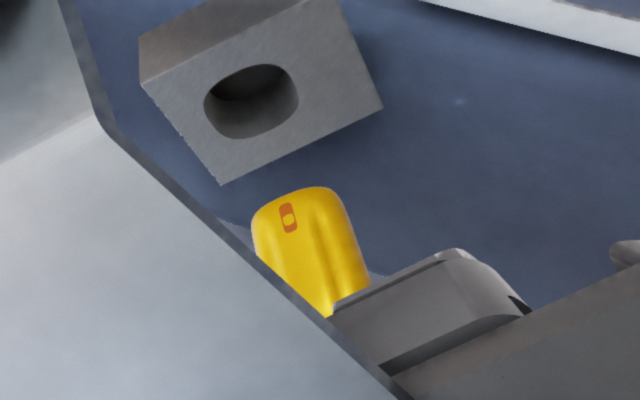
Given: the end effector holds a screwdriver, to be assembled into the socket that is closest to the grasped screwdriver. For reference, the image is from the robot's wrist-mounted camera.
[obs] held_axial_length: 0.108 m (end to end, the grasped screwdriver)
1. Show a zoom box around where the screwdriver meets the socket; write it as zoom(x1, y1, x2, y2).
zoom(100, 0, 450, 350)
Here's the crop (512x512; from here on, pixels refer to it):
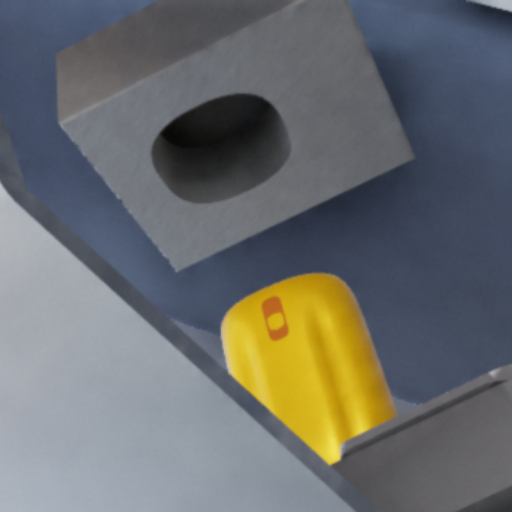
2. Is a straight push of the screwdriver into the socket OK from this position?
Not yet. Tilt the screwdriver's back end 13° to the near side, pivoting on its leading end. Move the screwdriver 4.5 mm left and 16.8 mm to the near side. Then slide it straight in.
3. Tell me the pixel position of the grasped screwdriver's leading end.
[286, 304]
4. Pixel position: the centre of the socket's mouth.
[222, 151]
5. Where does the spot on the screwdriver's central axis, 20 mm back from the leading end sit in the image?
[311, 393]
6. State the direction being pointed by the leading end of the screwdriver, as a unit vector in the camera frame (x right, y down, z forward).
[-0.26, -0.81, 0.52]
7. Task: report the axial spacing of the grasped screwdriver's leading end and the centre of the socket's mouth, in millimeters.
31.3
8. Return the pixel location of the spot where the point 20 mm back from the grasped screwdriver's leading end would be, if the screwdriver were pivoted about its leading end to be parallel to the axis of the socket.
[307, 380]
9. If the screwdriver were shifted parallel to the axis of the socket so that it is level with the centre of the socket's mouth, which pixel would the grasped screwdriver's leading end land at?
[258, 206]
